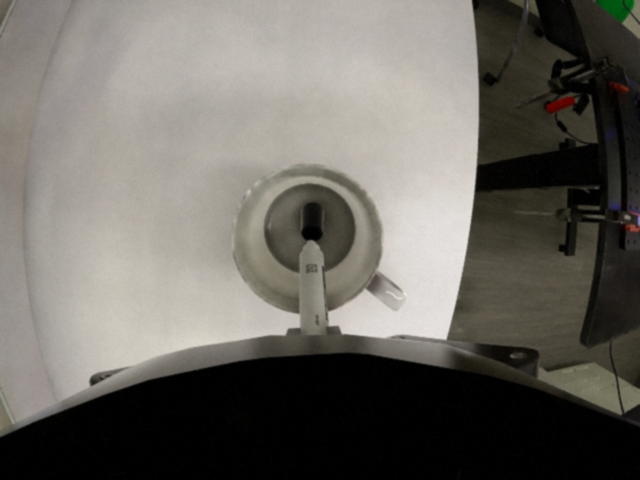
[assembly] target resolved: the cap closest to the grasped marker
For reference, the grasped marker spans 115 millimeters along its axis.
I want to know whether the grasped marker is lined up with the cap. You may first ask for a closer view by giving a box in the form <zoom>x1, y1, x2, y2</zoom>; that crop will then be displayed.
<zoom>250, 190, 350, 290</zoom>
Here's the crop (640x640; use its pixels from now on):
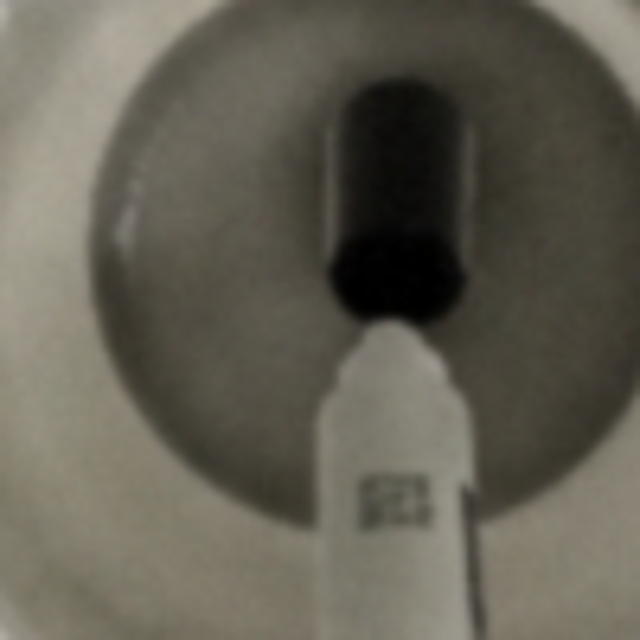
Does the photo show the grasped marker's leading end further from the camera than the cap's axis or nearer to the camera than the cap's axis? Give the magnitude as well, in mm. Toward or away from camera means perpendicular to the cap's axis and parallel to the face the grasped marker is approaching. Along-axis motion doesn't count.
nearer, 0.3 mm
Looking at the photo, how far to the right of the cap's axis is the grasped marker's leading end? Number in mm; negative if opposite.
-0.1
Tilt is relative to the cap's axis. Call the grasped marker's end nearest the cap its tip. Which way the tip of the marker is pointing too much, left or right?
It points too much to the left.
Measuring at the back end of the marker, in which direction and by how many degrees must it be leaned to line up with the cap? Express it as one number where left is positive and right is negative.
+3°
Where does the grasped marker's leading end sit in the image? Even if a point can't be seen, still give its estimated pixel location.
x=394, y=310
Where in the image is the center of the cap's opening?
x=396, y=279
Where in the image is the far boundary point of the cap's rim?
x=394, y=322
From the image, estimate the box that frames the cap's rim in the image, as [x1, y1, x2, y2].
[342, 235, 451, 321]
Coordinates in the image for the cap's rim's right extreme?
x=452, y=282
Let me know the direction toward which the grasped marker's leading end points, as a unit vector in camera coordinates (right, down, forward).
[-0.05, -0.64, 0.77]
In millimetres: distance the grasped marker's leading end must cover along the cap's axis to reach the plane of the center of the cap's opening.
6.4 mm
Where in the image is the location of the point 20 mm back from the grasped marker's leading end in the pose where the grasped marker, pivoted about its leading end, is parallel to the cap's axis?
x=388, y=422
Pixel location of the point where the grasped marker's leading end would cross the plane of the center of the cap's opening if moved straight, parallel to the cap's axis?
x=396, y=277
